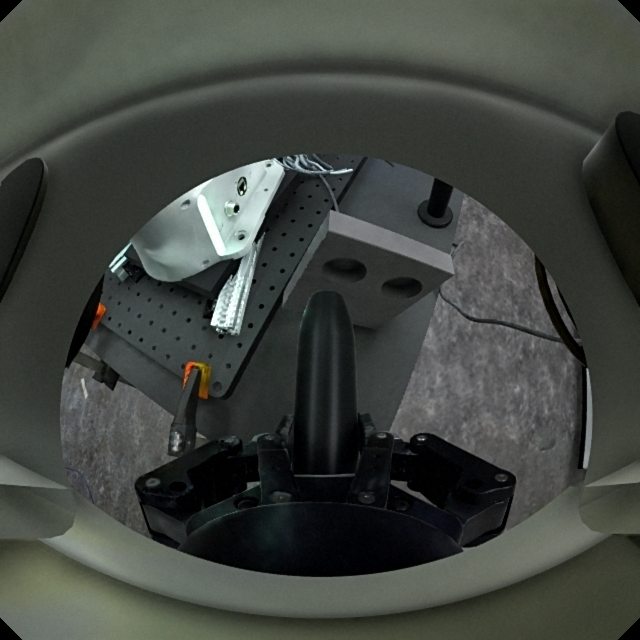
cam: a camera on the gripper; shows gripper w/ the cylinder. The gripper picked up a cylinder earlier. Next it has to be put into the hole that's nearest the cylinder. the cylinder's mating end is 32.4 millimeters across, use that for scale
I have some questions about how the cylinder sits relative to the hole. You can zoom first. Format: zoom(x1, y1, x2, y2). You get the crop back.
zoom(150, 200, 440, 490)
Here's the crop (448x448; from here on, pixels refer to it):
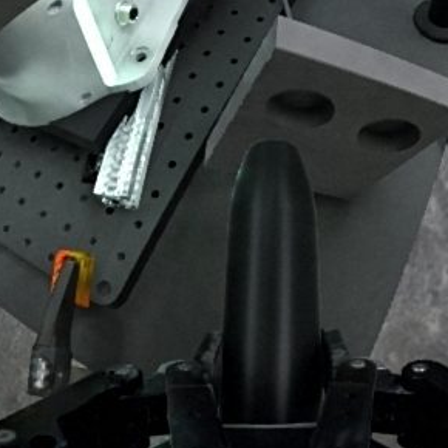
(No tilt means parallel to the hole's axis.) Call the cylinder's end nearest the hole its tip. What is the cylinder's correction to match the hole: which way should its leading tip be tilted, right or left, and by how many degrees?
Right, 3 degrees
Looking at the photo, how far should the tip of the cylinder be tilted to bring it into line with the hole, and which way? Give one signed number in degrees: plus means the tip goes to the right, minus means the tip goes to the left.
3°
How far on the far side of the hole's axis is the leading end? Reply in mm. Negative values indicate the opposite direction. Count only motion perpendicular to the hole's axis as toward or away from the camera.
-1
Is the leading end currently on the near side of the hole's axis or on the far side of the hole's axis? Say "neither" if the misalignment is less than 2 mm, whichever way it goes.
neither
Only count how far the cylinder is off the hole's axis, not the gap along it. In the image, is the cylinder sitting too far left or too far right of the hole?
Left
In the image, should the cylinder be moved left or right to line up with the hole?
Right
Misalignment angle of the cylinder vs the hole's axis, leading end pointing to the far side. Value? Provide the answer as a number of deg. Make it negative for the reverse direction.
4
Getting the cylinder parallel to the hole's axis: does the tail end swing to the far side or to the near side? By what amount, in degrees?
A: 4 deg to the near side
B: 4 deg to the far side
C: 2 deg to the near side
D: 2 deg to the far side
B
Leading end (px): (272, 152)
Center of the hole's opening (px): (299, 110)
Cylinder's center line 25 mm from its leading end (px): (272, 199)
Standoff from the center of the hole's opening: 25 mm
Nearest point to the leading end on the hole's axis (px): (297, 154)
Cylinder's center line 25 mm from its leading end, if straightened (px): (269, 201)
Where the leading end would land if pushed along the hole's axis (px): (275, 108)
